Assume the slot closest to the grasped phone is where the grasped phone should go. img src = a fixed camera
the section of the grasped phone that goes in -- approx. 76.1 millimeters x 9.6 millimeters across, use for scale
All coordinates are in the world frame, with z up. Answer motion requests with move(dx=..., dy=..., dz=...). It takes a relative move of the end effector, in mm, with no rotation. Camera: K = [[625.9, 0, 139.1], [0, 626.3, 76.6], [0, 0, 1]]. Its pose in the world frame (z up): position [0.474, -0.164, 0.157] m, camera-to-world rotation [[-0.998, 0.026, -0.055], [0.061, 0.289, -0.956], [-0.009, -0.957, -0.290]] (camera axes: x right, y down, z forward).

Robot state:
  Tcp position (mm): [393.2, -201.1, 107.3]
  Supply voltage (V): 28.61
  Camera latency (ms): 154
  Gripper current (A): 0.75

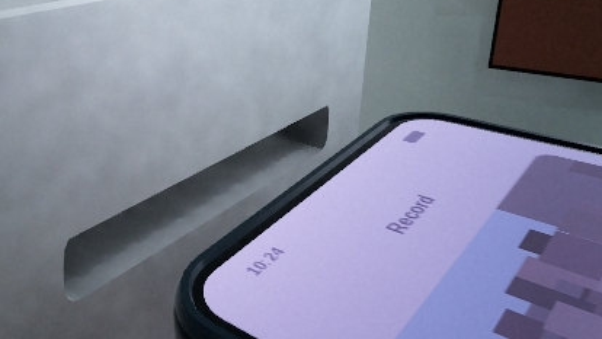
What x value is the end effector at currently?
393.2
